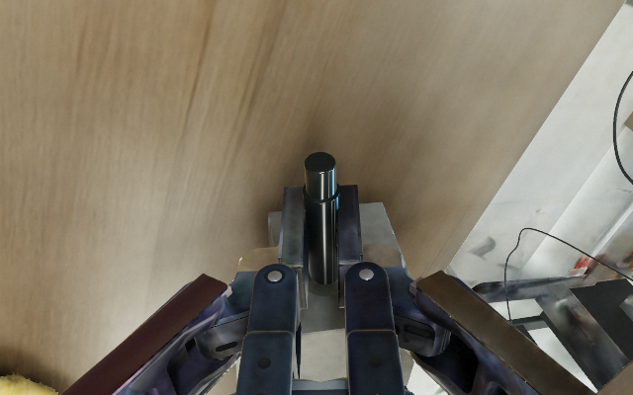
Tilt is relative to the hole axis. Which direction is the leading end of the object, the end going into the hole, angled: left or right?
right
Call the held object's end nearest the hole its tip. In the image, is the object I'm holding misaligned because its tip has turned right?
Yes
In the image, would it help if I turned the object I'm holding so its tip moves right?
No
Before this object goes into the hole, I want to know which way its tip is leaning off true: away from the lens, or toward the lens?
Away from the lens
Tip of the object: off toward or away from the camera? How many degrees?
Away, 5°
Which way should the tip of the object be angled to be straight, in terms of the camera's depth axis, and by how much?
Toward the camera, 5°
